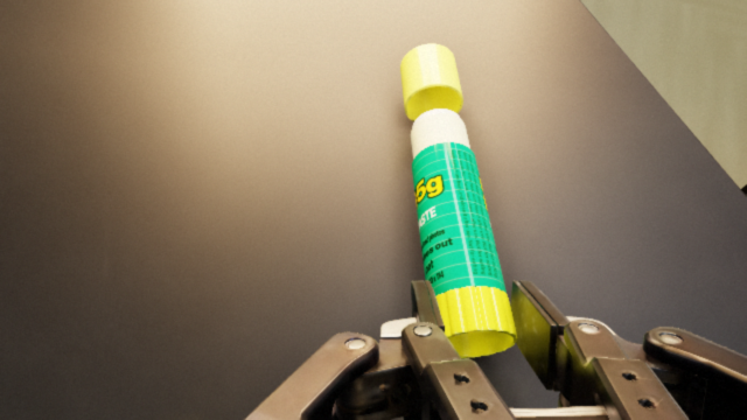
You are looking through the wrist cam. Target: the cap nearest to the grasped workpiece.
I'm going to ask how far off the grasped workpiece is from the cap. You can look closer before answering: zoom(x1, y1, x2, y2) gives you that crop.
zoom(270, 20, 590, 340)
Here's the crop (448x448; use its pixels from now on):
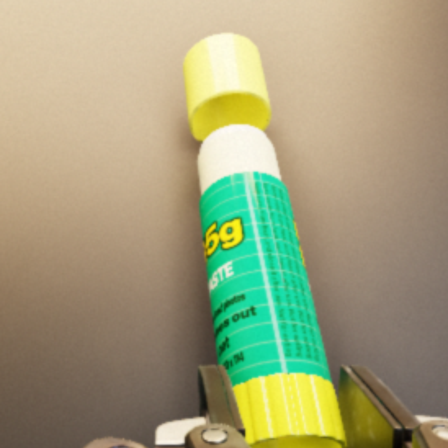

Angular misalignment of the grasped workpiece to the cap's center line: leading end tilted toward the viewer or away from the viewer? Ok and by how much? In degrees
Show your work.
Leading end at [234, 149]
50 mm back along its center line: [254, 264]
If it were straight, that would be at [253, 272]
The difference has a component of 7.1 px toward the viewer
At about 1.51 px/mm, that's 7.1 / 1.51 = 4.7 mm
Its rear end leans asin(4.7 / 50) = 5° that way, so its leading end points away from the viewer
=> away, 5 degrees

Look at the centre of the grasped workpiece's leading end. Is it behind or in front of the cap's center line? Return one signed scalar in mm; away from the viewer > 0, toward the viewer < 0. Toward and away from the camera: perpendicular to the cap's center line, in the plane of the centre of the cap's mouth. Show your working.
Leading end at [234, 149], cap at [230, 120]
Gap along the axis ≈ 13.9 mm
Pushed straight in, it lands at [229, 119]
Its miss has a component of 1.0 px toward the viewer
Scale that way ≈ 1.85 px/mm
Offset = 1.0 / 1.85 = 0.5 mm
=> -0.5
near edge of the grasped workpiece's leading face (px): [230, 124]
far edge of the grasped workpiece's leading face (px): [237, 172]
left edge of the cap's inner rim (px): [192, 127]
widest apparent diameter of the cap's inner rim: 77 px
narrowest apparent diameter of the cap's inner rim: 51 px
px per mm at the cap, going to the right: 2.8
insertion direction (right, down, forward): [-0.05, -0.87, 0.49]
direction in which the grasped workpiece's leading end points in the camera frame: [-0.04, -0.82, 0.57]
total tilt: 5 degrees
